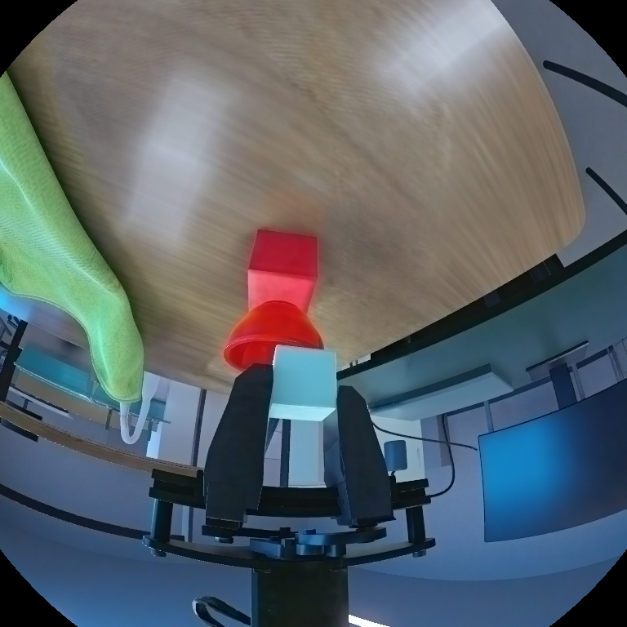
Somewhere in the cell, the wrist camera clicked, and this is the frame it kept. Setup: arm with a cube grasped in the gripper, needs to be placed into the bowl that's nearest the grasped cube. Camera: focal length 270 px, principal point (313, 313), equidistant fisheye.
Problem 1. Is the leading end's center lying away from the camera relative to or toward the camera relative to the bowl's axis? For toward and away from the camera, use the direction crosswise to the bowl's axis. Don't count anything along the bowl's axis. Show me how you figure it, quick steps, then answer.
Leading end at (301, 359), bowl at (274, 362)
Gap along the axis ≈ 2.2 mm
Pushed straight in, it lands at (301, 354)
Its miss has a component of 10.0 px toward the camera
Scale that way ≈ 0.92 px/mm
Offset = 10.0 / 0.92 = 10.9 mm
Answer: Toward
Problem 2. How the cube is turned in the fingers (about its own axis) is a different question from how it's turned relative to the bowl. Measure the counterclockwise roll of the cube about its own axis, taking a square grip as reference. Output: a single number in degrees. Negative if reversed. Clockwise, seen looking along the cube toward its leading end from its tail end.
-2
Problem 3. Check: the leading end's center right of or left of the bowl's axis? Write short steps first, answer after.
Leading end at (301, 359), bowl at (274, 362)
Gap along the axis ≈ 2.2 mm
Pushed straight in, it lands at (301, 354)
Its miss has a component of 26.3 px right
Scale that way ≈ 2.3 px/mm
Offset = 26.3 / 2.3 = 11.4 mm
Answer: Right
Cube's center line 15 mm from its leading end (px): (300, 394)
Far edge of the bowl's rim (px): (275, 378)
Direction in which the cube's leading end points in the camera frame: [0.01, -0.83, 0.56]
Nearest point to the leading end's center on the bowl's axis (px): (274, 367)
